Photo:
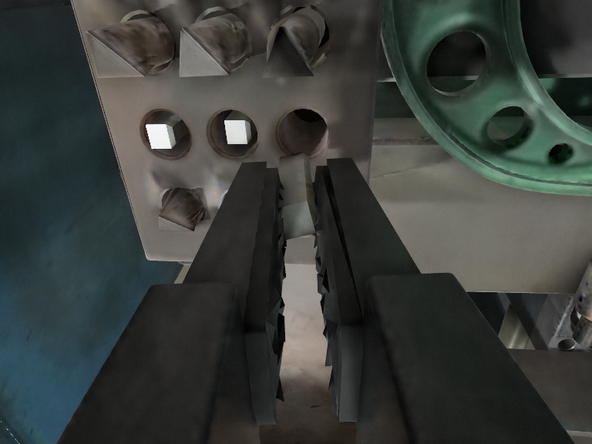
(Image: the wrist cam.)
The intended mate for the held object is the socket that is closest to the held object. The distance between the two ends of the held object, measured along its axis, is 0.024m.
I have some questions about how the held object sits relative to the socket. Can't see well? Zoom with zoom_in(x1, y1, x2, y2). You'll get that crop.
zoom_in(190, 70, 400, 280)
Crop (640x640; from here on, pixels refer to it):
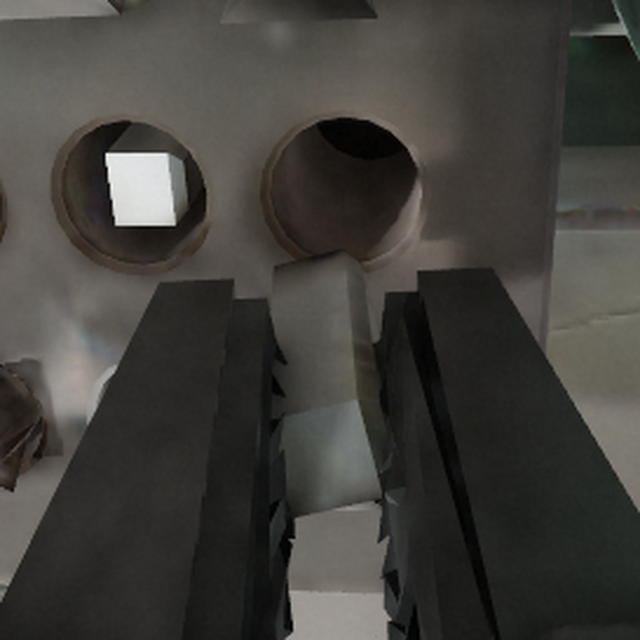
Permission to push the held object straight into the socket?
Not yet. Tilt the held object's tail end 6° to the left and 4° further from the camera, pivoting on its leading end. Shift the held object 2.8 mm nearer to the camera. Then guide it straight in.
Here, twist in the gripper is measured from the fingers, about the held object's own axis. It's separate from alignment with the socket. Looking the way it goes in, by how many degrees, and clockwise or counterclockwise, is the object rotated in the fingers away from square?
It's rotated 12° counterclockwise away from square.
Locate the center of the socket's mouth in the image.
(344, 195)
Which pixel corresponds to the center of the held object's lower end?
(326, 295)
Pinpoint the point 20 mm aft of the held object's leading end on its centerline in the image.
(331, 427)
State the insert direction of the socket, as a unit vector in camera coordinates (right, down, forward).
[0.10, -0.52, 0.85]
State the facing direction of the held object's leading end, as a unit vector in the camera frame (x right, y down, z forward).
[-0.01, -0.48, 0.87]
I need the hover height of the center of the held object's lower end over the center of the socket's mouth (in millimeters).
12.8 mm
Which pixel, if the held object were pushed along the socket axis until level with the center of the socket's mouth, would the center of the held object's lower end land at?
(342, 230)
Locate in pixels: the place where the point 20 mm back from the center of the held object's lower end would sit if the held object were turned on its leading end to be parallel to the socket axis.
(290, 440)
